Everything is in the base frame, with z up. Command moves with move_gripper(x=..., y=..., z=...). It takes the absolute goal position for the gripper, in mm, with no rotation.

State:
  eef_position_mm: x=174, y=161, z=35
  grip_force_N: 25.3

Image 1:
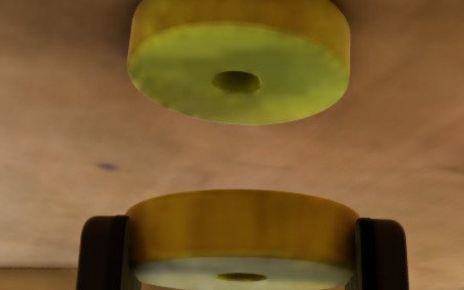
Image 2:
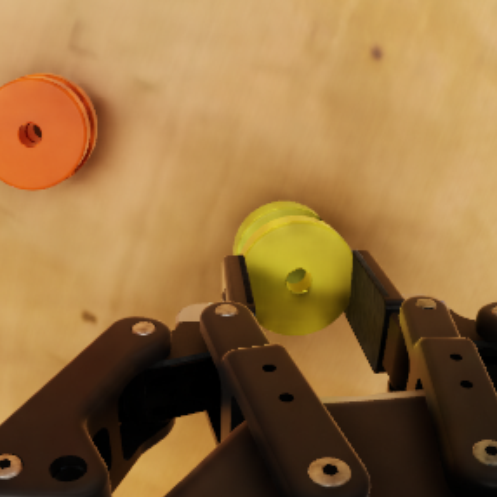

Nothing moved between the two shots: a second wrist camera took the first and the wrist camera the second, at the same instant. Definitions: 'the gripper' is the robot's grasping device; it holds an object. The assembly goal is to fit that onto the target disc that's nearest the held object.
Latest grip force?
25.3 N
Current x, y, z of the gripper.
x=174, y=161, z=35
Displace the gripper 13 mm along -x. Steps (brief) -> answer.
Now at x=174, y=161, z=35
Move by x=-13, y=0, z=0
x: 174 - 13 = 161
y: 161 + 0 = 161
z: 35 + 0 = 35
Answer: move_gripper(x=161, y=161, z=35)
